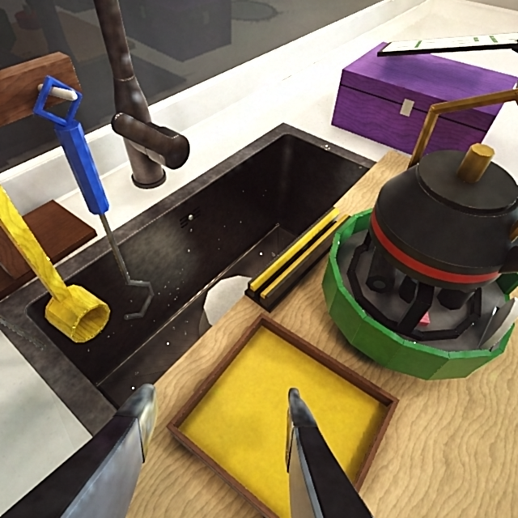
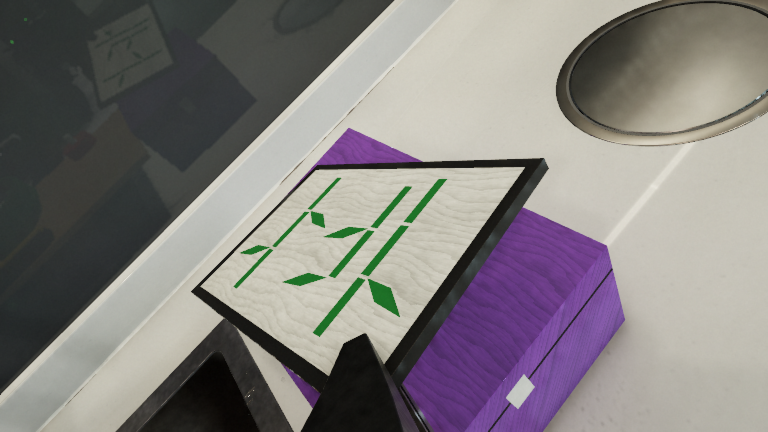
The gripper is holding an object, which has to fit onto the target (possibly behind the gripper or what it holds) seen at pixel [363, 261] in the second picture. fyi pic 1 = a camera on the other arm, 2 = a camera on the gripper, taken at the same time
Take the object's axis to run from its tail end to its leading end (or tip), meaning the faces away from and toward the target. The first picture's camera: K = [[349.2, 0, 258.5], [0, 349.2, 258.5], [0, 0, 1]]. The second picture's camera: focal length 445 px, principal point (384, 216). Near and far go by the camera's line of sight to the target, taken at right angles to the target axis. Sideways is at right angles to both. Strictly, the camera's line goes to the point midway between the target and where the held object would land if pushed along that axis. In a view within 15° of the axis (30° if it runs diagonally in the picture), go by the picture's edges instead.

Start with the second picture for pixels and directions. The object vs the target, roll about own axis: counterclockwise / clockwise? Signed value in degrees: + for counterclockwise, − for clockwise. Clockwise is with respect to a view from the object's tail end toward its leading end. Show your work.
Across its leading end, its midline runs from (253, 341) to (403, 169)
Matched to the target, that would run from (245, 330) to (417, 171)
So it's rolled about 12° counterclockwise
Answer: 12
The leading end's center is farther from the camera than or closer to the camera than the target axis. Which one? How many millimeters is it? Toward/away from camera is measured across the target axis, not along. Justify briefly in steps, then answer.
The second picture: leading end at (335, 246), target at (363, 261)
The first picture: leading end at (453, 46), target at (431, 72)
Let g be the gap along the axis, d the offset away from the second picture's camera, and s the offset downward in the second picture
s ≈ 4.6 mm
In the second picture it looks 16.1 mm out along the axis: 0.69 g + 0.73 d - 0.01 s = 16.1
In the first picture it looks 15.5 mm across the axis (right is positive): -0.98 d - 0.22 s = 15.5
Solving: g = 41.2 mm, d = -16.8 mm
Answer: Closer, 16.8 mm
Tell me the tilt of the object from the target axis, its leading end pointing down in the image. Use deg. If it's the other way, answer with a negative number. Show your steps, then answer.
Leading end at (335, 246)
10 mm back along its center line: (325, 233)
If it were straight, that would be at (325, 237)
The difference has a component of 2.2 px up in the image
At about 1.94 px/mm, that's 2.2 / 1.94 = 1.1 mm
Its tail end leans asin(1.1 / 10) = 6° that way, so its leading end points down in the image
Answer: 6
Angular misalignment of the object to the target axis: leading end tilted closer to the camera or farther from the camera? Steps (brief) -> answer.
If it were straight, the object would be seen about 47° from end-on
It's seen about 63° from end-on
Its tail end leans 63 - 47 = 16° farther from the camera, so its leading end points closer to the camera
Answer: Closer
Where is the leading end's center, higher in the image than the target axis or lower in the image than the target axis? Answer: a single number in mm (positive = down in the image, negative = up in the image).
4.6
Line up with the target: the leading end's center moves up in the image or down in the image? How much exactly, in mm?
Up, 4.6 mm
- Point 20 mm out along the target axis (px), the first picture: (436, 58)
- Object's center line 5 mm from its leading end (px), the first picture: (454, 42)
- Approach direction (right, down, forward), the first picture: [-0.03, 0.64, 0.76]
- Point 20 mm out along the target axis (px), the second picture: (346, 245)
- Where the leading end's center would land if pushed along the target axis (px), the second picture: (373, 280)
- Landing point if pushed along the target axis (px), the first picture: (440, 77)
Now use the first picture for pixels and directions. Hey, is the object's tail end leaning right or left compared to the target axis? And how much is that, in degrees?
Left, 13°
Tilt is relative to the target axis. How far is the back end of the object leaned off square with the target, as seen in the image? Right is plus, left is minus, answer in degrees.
-13°
